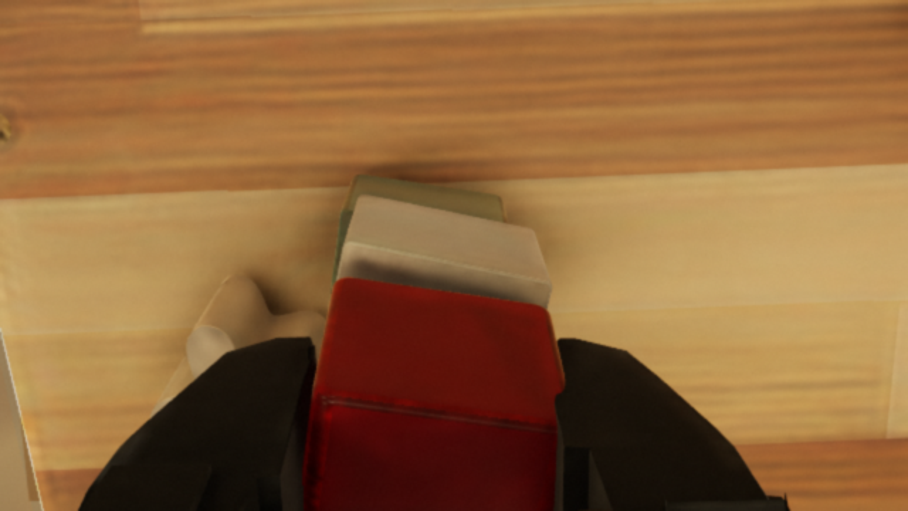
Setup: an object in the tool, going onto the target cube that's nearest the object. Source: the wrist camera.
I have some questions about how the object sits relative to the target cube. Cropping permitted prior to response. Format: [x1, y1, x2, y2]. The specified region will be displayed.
[160, 81, 590, 511]
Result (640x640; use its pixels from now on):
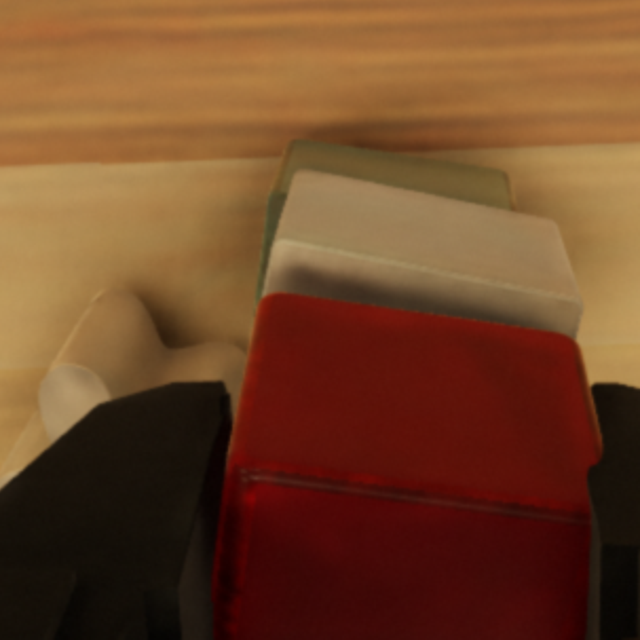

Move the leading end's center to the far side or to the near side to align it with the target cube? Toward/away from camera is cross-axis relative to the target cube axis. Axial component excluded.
Near side

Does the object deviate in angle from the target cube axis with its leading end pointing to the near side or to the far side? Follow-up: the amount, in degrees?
7.7° to the near side

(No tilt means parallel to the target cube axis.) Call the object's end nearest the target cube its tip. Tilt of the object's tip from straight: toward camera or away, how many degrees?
Toward, 7.7°

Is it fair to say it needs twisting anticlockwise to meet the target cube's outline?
No

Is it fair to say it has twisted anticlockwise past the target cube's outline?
Yes

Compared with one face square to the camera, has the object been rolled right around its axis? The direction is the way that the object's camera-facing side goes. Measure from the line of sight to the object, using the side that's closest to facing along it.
Yes

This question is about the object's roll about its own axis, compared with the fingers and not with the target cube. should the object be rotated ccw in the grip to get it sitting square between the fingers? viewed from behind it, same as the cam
yes

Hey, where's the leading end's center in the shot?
(396, 447)

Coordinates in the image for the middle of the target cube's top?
(398, 411)

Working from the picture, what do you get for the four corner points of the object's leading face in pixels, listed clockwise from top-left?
(262, 284), (580, 329), (517, 594), (226, 557)

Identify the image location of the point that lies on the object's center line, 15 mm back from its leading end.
(394, 543)

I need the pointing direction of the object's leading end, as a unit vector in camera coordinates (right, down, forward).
[-0.01, -0.43, 0.90]

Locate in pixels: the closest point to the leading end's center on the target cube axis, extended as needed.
(398, 429)

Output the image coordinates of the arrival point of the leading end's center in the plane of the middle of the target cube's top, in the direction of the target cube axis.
(397, 428)

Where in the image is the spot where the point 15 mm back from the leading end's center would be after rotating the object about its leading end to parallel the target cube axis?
(394, 522)

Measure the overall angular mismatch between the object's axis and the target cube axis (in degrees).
7.8
